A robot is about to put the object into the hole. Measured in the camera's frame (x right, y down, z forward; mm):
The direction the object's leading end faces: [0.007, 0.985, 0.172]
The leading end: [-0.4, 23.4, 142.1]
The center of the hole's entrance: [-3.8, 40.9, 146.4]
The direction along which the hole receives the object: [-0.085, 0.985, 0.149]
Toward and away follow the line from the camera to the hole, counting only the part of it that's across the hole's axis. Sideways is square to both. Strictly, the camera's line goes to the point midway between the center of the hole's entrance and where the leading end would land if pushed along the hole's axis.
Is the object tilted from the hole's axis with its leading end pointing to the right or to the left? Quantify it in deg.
Right, 5 deg

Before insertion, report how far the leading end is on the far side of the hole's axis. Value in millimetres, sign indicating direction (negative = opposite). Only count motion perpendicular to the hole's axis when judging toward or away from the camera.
-1.6

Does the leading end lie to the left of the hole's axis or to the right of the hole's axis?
Right

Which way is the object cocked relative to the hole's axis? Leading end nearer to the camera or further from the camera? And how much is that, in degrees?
Further, 1 deg
